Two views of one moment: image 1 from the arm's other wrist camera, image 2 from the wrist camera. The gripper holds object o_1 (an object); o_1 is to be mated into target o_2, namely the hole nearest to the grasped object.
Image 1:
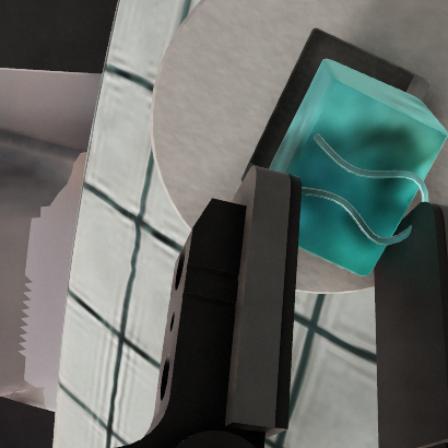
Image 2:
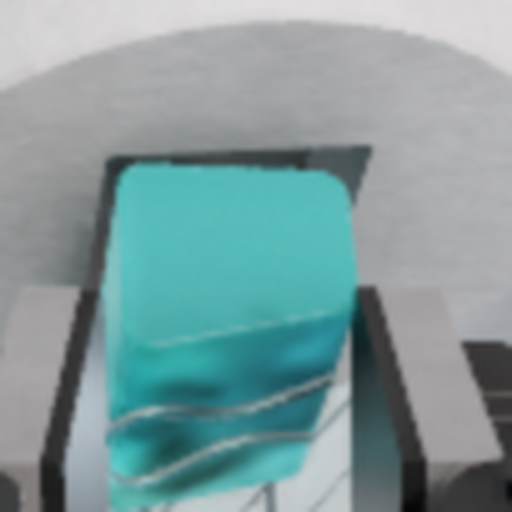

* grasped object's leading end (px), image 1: (337, 145)
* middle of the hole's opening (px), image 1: (335, 132)
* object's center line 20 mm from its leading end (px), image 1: (357, 194)
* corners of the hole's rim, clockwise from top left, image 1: (313, 26), (431, 81), (355, 229), (239, 181)
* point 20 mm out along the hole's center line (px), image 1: (345, 169)
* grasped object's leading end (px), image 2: (211, 259)
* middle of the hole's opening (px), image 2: (216, 251)
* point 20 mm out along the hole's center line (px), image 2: (251, 441)
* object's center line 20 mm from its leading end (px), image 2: (223, 448)
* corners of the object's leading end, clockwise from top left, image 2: (120, 159), (344, 169), (290, 346), (93, 340)
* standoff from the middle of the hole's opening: 1.8 mm
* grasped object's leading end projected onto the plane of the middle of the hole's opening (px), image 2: (208, 243)
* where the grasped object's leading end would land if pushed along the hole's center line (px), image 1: (336, 142)
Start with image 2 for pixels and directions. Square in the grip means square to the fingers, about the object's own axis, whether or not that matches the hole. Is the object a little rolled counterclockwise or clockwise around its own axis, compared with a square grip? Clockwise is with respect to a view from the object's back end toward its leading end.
clockwise
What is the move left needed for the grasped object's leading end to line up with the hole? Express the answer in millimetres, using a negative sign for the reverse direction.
-0.6
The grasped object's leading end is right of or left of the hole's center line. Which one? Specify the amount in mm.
left, 0.6 mm
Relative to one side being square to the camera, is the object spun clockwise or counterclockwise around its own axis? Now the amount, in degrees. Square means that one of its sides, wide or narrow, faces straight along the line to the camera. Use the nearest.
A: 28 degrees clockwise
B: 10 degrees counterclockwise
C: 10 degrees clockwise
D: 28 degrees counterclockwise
C
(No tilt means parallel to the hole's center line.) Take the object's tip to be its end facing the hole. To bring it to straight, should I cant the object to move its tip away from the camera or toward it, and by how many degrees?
Tip toward the camera, 4°
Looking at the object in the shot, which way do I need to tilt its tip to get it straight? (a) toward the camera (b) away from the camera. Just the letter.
a
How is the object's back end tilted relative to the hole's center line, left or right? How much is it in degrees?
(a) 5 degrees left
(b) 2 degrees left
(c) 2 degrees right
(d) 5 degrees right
a
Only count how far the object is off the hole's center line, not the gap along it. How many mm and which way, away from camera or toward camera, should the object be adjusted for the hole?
1.7 mm away from the camera.
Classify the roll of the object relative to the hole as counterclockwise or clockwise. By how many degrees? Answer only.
0 degrees
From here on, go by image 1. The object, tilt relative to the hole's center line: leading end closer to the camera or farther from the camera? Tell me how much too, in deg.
closer, 6 degrees
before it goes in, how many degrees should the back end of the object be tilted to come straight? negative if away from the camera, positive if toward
+6°
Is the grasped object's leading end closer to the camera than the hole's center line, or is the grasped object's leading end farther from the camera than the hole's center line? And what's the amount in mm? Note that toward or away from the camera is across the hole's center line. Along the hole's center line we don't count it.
farther, 1.8 mm
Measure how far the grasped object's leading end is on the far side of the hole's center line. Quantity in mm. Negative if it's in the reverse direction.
1.8
